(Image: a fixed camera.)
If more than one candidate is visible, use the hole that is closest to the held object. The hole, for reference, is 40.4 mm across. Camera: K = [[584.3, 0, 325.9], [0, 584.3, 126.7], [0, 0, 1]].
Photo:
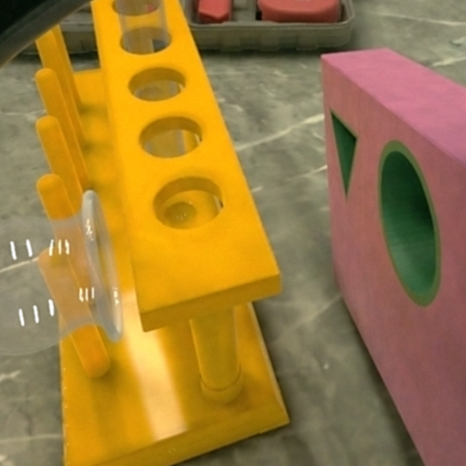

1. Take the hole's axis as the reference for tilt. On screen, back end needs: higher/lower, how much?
Higher, 4.1°
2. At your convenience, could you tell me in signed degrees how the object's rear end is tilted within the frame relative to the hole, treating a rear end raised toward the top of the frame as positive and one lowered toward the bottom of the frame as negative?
-4.1°
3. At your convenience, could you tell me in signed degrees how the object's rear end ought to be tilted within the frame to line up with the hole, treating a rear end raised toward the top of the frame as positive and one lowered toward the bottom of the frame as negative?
+4.1°
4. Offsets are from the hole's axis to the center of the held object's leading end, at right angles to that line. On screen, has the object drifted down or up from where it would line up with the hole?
Up
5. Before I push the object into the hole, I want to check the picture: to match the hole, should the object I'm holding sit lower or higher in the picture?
lower
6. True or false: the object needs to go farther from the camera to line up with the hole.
True
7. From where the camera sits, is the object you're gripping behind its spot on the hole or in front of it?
In front
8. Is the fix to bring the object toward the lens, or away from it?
Away from the lens, 5.0 mm.
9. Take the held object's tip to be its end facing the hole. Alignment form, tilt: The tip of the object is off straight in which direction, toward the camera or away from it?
The tip is off straight by 3.1° away from the camera.
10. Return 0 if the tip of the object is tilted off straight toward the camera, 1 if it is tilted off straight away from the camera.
1
